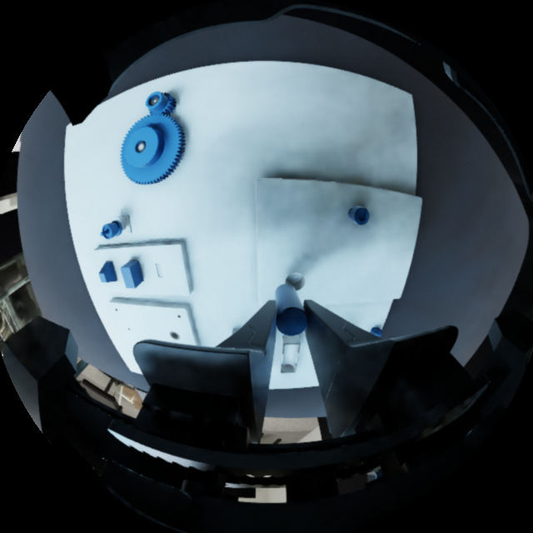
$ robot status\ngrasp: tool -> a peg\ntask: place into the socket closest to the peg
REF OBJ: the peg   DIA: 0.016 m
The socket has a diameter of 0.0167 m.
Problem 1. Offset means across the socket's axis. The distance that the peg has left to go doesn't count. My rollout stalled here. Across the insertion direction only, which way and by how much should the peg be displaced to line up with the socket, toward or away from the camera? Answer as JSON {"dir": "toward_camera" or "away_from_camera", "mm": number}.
{"dir": "away_from_camera", "mm": 3}
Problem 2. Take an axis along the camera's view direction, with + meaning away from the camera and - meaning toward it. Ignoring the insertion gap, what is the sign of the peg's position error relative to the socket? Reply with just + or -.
-
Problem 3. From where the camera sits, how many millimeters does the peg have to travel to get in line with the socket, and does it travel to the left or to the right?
10 mm, to the right
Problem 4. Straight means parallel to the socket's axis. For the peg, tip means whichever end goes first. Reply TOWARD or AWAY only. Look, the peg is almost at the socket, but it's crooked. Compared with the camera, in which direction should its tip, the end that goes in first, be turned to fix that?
TOWARD
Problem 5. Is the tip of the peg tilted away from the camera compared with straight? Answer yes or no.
yes
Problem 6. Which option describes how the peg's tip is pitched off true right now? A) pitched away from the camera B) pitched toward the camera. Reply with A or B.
A
